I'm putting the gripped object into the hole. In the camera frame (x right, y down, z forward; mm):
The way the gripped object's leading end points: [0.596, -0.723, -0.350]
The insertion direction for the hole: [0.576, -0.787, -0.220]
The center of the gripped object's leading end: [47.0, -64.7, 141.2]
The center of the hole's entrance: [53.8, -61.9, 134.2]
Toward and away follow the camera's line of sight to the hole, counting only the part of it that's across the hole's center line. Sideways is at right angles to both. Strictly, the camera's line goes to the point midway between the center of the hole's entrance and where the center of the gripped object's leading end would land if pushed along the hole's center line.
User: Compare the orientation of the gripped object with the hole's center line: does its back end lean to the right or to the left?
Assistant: left
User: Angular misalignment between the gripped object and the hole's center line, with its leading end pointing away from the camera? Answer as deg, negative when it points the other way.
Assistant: -8
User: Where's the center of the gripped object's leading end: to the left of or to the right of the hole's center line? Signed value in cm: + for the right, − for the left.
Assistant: -0.73
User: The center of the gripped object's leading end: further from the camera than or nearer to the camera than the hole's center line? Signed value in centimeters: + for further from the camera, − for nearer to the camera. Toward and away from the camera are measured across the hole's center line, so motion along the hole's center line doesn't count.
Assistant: 0.63
